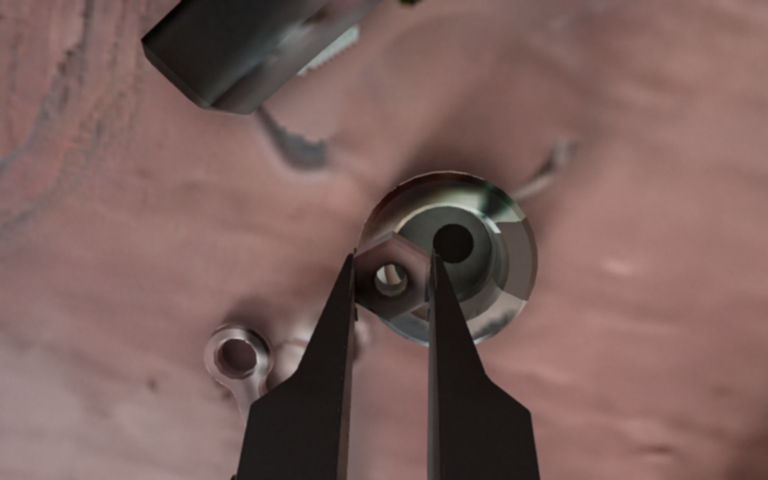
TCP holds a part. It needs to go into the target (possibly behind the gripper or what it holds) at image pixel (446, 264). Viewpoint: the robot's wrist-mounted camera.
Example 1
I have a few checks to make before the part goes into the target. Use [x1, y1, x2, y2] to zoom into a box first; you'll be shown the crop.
[230, 90, 580, 440]
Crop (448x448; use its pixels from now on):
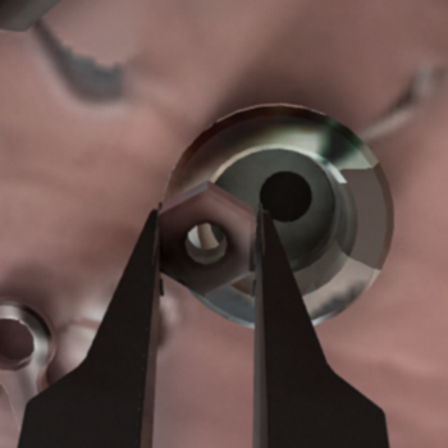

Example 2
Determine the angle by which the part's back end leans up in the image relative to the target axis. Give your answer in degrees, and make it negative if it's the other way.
0

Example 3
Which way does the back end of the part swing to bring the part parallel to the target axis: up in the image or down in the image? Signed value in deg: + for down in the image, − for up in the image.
0

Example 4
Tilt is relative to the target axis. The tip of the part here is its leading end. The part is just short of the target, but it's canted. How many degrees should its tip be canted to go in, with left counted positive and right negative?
-5°

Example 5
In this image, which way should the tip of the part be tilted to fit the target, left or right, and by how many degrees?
Right, 5 degrees

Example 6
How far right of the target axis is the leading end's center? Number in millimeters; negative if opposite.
-11.0

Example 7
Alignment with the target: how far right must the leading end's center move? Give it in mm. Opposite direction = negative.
11.0

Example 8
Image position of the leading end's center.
(206, 229)

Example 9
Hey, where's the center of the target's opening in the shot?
(276, 223)

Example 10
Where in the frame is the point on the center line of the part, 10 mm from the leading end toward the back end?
(206, 245)

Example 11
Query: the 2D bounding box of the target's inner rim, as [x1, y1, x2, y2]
[199, 145, 355, 297]

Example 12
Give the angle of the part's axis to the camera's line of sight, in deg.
13°

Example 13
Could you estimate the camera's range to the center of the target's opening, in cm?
10.6 cm

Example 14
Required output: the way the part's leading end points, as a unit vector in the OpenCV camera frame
[0.02, -0.16, 0.99]

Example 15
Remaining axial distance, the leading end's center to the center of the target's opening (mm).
Can't tell exactly when looking along the axis: about 0 to 11 mm. A side view would settle it.

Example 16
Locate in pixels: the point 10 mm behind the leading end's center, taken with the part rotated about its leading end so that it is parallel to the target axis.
(200, 245)

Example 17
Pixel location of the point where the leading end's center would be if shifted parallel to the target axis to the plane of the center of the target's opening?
(209, 222)
